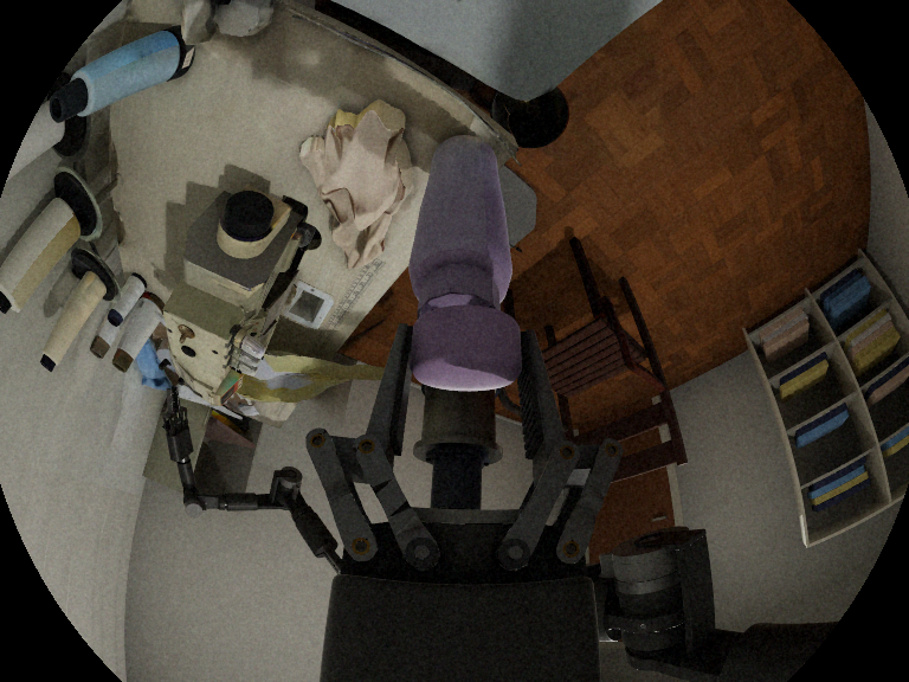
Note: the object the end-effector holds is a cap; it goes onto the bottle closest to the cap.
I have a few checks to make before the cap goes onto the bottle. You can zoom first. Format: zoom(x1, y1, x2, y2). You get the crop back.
zoom(350, 230, 570, 450)
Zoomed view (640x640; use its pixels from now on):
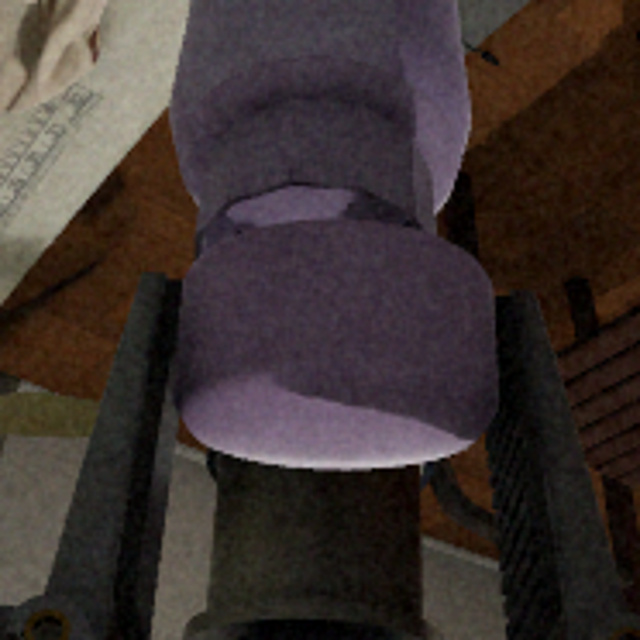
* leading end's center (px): (337, 290)
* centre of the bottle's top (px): (314, 267)
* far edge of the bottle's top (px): (312, 338)
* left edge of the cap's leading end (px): (184, 287)
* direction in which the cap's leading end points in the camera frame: [0.03, -0.92, 0.38]
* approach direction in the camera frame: [0.04, -0.80, 0.59]
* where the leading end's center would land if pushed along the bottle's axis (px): (338, 225)
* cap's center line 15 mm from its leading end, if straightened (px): (336, 359)
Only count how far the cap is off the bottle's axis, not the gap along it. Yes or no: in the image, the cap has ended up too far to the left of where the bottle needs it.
No
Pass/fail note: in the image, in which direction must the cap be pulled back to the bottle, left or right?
Left
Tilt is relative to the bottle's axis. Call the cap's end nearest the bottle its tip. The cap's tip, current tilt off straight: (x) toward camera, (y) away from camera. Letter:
x
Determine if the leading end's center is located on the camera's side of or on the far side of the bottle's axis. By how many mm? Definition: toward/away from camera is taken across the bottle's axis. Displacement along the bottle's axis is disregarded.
camera's side, 12.9 mm
